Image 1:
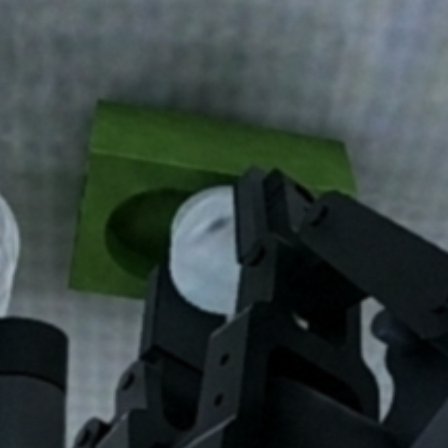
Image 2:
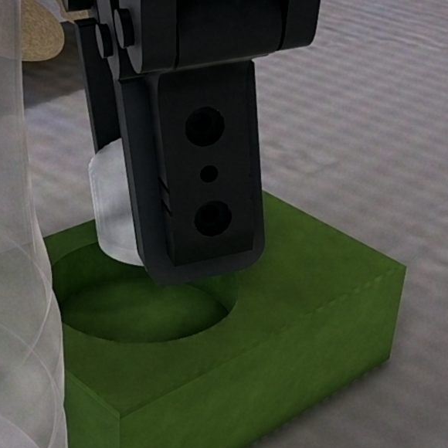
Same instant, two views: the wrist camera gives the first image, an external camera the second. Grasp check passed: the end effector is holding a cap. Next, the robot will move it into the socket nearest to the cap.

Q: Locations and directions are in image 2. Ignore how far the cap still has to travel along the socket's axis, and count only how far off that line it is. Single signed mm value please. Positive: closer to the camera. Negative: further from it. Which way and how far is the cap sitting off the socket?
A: -15.3
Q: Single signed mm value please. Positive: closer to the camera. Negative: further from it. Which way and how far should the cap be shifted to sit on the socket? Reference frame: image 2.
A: 15.3
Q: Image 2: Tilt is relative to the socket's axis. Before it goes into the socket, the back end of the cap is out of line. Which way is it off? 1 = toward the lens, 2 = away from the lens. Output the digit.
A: 2
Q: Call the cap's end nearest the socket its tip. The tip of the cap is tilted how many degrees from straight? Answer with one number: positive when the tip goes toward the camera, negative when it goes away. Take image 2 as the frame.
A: +4°
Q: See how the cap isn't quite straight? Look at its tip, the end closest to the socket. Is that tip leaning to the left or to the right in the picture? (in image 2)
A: Right
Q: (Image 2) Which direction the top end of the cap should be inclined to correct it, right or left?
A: It should be inclined to the right.
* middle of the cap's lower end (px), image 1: x=228, y=235
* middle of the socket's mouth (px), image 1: x=169, y=238
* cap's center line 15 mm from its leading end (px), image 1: x=229, y=267
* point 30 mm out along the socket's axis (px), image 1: x=167, y=320
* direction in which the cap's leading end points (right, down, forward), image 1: [0.04, -0.52, 0.85]
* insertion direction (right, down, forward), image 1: [0.01, -0.64, 0.76]
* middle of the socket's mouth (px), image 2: x=141, y=285
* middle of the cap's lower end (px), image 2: x=176, y=229
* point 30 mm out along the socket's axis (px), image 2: x=142, y=135
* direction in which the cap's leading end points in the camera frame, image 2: [0.07, 0.86, 0.50]
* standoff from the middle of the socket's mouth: 0.0032 m
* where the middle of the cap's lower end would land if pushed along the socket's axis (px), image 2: x=176, y=243
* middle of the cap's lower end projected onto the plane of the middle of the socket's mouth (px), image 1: x=227, y=227
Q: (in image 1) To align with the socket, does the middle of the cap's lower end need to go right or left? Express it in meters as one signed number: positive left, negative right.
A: 0.0162
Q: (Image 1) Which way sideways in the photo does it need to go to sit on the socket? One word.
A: left
